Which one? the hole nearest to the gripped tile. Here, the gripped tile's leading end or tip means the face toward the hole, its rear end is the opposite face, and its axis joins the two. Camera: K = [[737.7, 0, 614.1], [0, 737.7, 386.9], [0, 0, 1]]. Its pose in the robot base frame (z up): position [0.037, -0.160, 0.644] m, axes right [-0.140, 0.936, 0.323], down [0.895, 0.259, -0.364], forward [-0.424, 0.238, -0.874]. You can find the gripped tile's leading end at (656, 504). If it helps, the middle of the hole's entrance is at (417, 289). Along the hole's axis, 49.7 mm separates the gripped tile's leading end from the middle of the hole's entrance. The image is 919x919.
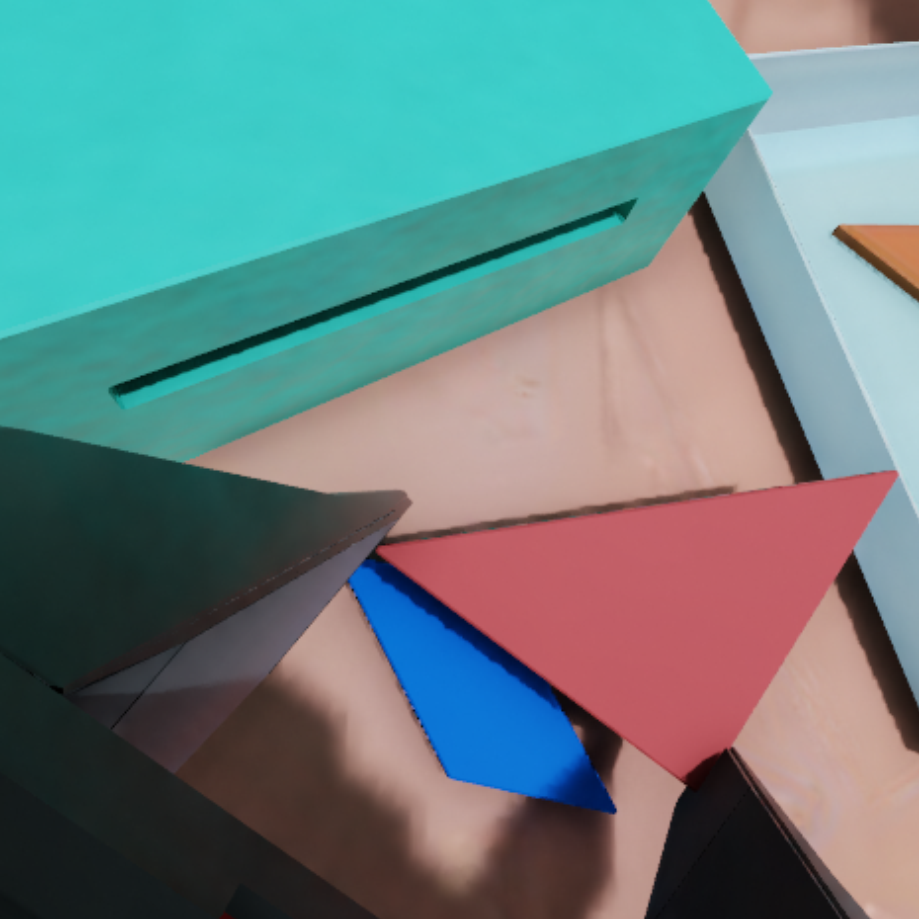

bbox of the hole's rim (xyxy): [105, 197, 639, 410]
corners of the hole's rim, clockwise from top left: (105, 388), (639, 197), (623, 223), (122, 410)
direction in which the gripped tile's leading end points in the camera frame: [-0.13, -0.98, 0.12]
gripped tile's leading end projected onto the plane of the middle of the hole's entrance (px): (501, 248)
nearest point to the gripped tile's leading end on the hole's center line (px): (571, 557)
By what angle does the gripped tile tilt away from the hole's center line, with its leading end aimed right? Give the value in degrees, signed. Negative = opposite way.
23
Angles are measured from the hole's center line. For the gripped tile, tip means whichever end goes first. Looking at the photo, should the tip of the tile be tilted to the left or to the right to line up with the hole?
To the left.
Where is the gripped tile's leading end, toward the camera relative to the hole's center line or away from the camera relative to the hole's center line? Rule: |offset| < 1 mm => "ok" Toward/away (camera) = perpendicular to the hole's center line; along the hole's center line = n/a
away
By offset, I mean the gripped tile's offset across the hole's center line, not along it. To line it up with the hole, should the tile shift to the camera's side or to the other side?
the camera's side
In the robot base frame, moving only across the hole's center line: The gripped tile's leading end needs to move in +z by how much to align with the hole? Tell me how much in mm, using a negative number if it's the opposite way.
-3.3
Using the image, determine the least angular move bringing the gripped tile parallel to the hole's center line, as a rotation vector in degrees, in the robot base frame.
[8, -9, 20]
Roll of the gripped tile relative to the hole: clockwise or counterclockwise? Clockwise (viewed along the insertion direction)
counterclockwise
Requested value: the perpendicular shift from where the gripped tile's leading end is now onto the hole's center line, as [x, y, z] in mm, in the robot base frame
[10.1, -11.4, -3.3]
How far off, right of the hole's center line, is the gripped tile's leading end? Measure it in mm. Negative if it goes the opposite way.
15.4
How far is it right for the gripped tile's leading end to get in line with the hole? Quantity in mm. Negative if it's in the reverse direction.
-15.4
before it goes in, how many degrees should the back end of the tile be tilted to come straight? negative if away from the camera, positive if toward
+4°
